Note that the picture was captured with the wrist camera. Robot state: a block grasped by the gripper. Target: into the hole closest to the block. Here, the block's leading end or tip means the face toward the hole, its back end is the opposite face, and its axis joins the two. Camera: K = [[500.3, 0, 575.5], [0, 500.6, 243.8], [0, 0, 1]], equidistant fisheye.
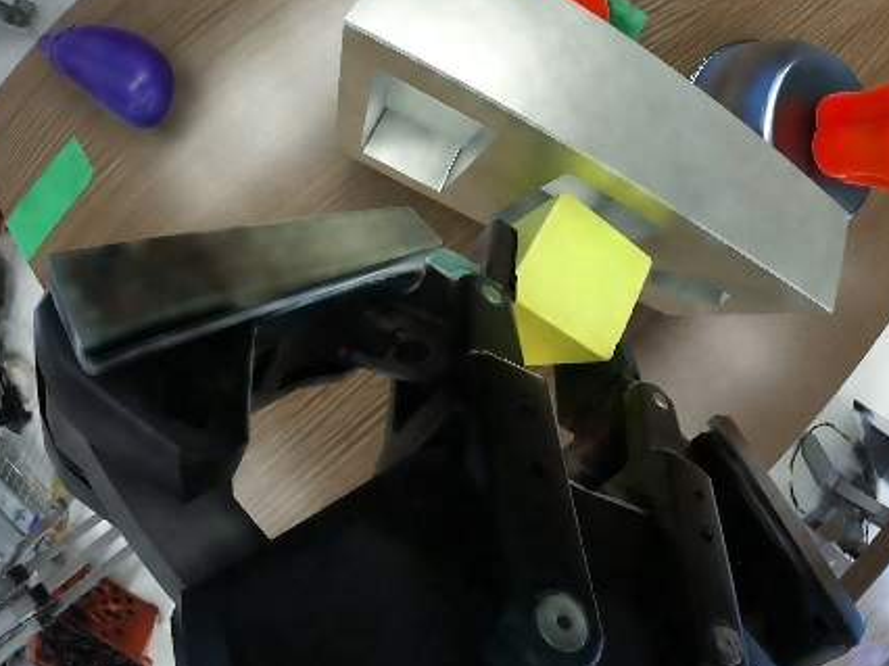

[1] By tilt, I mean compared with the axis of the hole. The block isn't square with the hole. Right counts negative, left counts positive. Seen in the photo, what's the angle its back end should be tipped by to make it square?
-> -6°

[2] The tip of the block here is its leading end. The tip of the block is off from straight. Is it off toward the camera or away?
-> away
